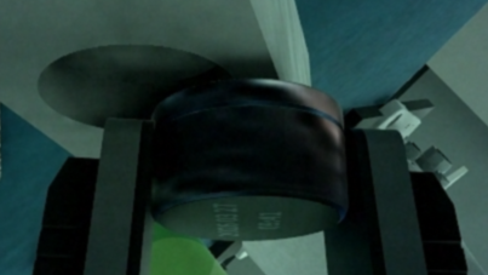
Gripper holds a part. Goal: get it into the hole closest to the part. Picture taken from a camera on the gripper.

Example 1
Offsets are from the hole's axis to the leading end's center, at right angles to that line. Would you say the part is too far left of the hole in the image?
No

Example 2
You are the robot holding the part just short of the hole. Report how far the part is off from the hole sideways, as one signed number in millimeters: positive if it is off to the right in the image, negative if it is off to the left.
+16 mm

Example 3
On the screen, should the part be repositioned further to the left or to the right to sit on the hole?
It should be repositioned further to the left.

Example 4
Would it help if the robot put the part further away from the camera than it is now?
No

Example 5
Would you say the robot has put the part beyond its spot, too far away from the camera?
Yes
